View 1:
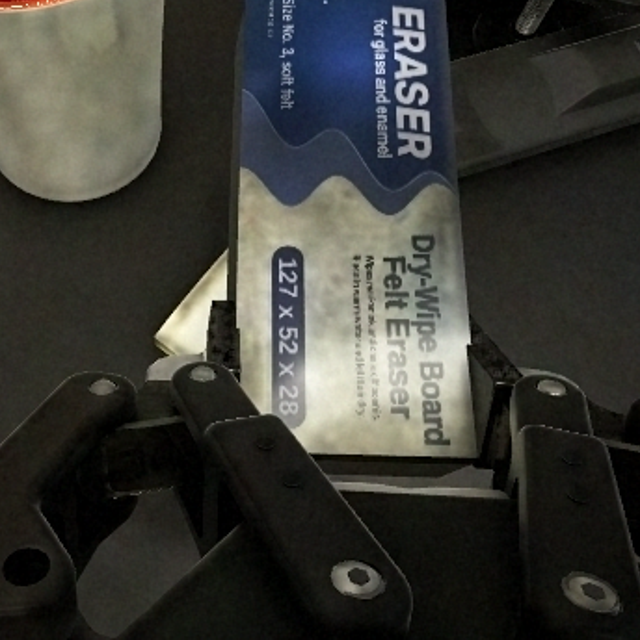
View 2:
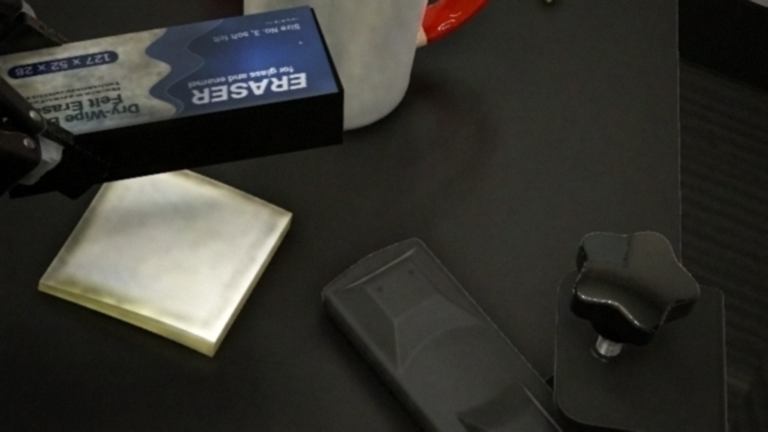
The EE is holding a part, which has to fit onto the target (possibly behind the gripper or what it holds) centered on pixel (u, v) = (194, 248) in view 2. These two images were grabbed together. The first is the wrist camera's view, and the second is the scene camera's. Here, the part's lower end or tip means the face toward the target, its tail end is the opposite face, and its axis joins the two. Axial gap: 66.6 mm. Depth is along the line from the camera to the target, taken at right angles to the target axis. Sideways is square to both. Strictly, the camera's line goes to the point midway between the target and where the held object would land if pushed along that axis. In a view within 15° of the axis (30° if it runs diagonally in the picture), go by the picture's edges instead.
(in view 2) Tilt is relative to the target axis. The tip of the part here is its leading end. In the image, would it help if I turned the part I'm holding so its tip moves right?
No
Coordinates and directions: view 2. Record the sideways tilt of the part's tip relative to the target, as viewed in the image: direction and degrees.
Right, 6°
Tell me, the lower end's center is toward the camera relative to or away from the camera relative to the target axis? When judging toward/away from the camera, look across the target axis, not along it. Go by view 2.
Away
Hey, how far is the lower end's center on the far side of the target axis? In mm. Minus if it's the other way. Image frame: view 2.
5.3
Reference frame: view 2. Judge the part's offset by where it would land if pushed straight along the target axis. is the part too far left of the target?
yes
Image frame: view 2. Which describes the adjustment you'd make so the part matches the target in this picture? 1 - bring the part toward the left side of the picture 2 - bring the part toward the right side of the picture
2
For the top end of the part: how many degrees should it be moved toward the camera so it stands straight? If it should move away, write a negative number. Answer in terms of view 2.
+3°
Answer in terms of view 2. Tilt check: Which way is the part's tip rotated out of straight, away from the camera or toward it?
The tip is rotated 3° toward the camera.
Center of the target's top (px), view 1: (314, 294)
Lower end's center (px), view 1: (326, 237)
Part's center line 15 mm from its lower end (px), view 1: (332, 214)
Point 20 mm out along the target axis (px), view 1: (324, 271)
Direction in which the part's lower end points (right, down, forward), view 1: [0.07, 0.30, 0.95]
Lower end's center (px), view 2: (166, 124)
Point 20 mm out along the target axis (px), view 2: (196, 216)
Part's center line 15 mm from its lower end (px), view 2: (163, 96)
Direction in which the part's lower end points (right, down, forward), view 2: [0.01, 0.70, 0.72]
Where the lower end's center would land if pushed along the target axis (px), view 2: (160, 236)
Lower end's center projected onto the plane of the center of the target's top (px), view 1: (293, 324)
